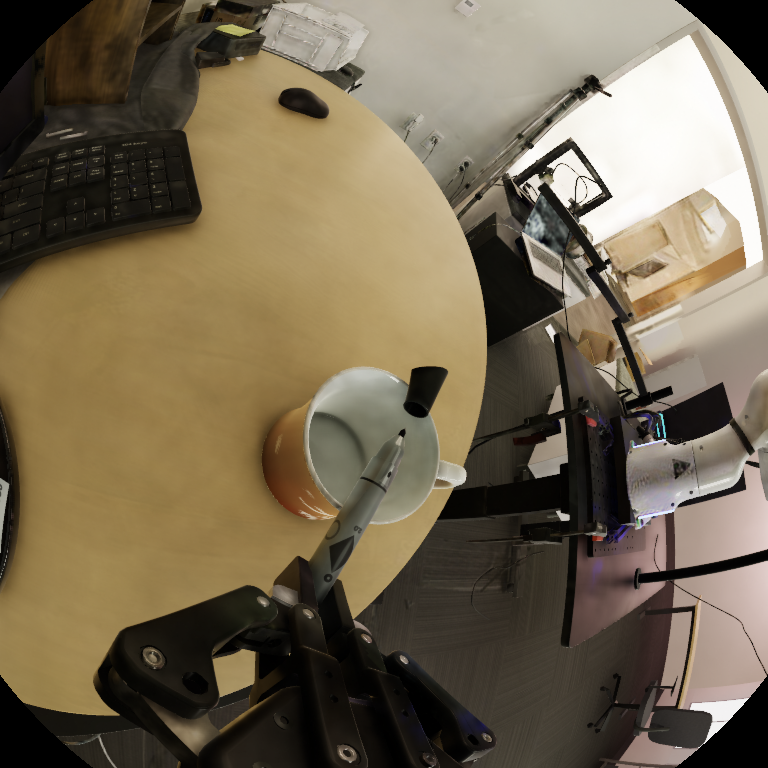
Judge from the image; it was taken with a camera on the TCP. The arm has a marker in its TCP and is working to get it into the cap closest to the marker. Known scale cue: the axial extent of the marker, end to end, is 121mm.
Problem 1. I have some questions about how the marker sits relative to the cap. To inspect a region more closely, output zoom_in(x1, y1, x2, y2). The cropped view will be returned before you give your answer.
zoom_in(340, 380, 470, 510)
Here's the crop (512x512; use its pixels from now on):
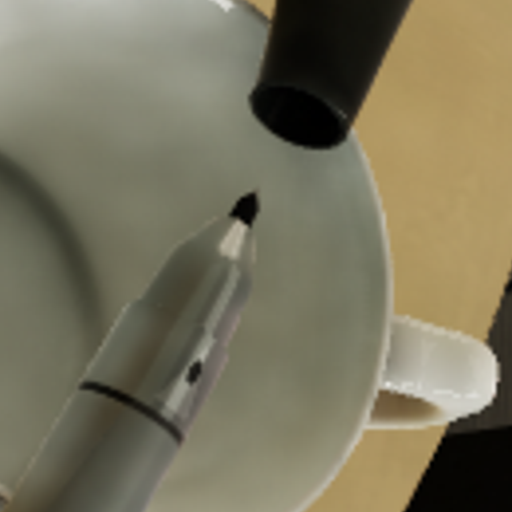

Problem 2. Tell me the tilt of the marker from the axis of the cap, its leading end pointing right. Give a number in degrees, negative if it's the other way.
2.2

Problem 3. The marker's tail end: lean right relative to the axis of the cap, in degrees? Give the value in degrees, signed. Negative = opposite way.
-2.2

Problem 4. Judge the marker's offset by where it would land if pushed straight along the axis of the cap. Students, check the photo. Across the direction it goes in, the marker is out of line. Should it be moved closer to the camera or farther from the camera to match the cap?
Farther

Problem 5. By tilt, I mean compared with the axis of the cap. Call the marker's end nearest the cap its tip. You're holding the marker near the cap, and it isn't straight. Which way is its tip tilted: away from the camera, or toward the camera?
toward

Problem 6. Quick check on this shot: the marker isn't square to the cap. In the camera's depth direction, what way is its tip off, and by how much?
Toward the camera, 5.0°

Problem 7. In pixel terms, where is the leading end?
(257, 188)

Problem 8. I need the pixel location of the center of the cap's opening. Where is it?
(298, 116)

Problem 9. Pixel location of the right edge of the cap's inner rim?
(339, 137)

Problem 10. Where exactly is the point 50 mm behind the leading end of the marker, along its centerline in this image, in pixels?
(78, 504)

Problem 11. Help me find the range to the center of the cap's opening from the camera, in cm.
19.9 cm

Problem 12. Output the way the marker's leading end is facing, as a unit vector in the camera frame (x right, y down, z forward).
[0.47, -0.73, 0.51]

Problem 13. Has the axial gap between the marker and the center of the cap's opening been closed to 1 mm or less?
no

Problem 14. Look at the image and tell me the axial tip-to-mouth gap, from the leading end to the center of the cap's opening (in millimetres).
20.1 mm

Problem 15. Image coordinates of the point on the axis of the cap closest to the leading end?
(246, 220)

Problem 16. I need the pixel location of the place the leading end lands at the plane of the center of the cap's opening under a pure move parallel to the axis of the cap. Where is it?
(310, 81)

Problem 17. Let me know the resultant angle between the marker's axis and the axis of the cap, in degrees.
5.5°
